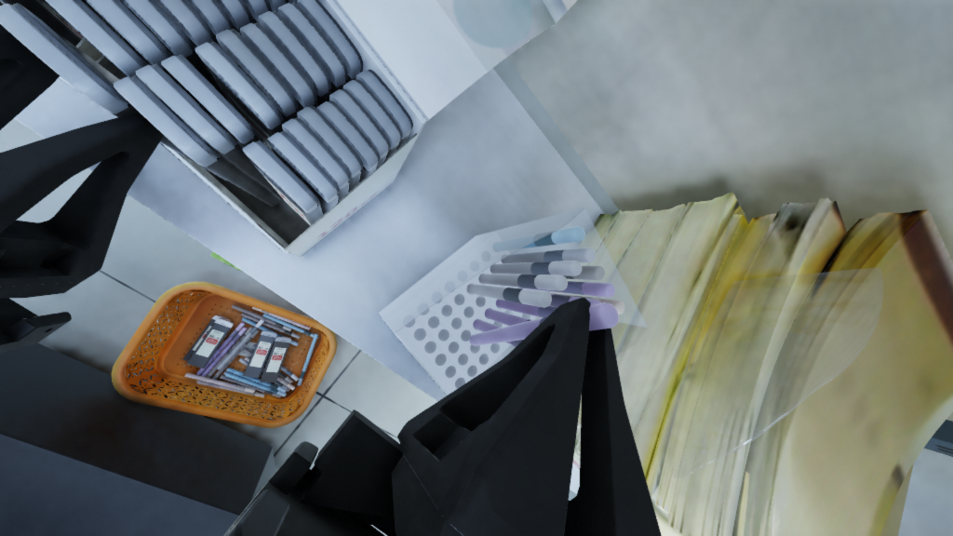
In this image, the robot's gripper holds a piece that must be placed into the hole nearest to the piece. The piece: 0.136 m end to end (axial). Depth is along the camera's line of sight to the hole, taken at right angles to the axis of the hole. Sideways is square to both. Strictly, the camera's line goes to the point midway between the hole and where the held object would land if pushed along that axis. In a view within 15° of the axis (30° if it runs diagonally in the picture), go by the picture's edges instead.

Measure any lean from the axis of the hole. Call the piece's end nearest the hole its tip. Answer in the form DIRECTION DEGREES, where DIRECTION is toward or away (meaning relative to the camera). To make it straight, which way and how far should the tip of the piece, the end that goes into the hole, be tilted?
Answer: toward 12.2

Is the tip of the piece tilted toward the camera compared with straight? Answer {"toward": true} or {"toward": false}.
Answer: {"toward": false}

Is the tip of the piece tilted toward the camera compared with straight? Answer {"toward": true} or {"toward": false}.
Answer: {"toward": false}

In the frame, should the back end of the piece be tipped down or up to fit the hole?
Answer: down
